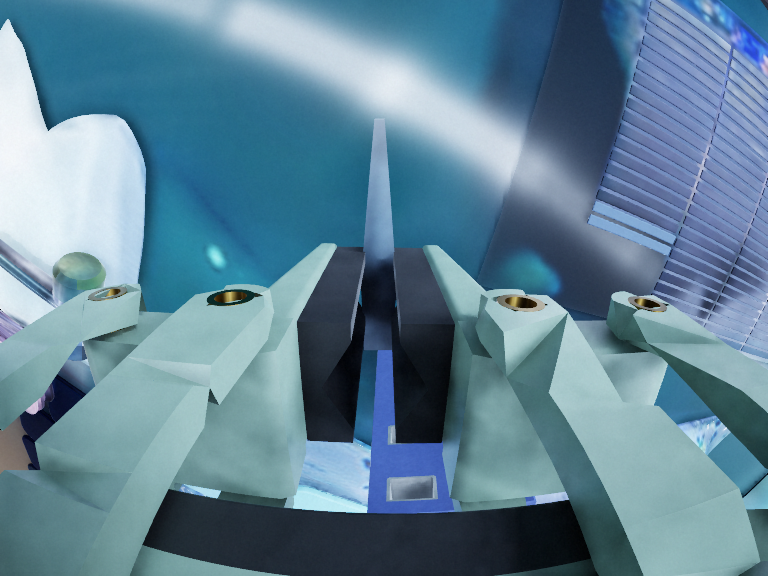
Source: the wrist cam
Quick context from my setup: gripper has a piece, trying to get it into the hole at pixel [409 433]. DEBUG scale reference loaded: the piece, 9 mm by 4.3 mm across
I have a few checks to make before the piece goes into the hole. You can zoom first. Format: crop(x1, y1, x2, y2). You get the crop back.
crop(240, 170, 560, 490)
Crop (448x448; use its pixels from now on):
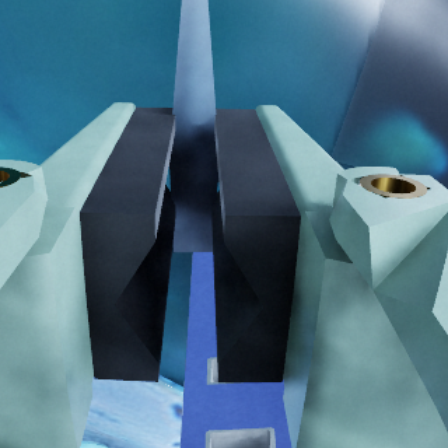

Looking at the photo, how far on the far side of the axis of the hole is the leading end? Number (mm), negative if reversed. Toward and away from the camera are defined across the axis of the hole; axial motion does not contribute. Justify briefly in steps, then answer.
Leading end at [193, 246], hole at [237, 369]
Gap along the axis ≈ 29.8 mm
Pushed straight in, it lands at [204, 350]
Its miss has a component of 21.8 px to the far side
Scale that way ≈ 3.07 px/mm
Offset = 21.8 / 3.07 = 7.1 mm
Answer: +7.1

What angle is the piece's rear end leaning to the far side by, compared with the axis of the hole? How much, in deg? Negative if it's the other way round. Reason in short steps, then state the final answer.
If it were straight, the piece would be seen about 56° from end-on
It's seen about 53° from end-on
Its rear end leans 56 - 53 = 3° to the near side, so its leading end points to the far side
Answer: -3

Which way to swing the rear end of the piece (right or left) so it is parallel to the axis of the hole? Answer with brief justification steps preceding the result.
Leading end at [193, 246]
30 mm back along its center line: [194, 109]
If it were straight, that would be at [179, 107]
The difference has a component of 14.8 px right
At about 5.62 px/mm, that's 14.8 / 5.62 = 2.6 mm
Its rear end leans asin(2.6 / 30) = 5° that way, so its leading end points left
Answer: Left

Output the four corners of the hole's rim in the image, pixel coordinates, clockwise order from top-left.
[211, 359], [263, 356], [265, 379], [210, 382]

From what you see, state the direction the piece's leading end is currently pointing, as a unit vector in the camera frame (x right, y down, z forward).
[-0.01, 0.88, 0.47]

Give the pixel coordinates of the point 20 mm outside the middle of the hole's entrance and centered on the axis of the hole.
[233, 302]

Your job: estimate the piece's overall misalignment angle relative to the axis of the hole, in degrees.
6 degrees
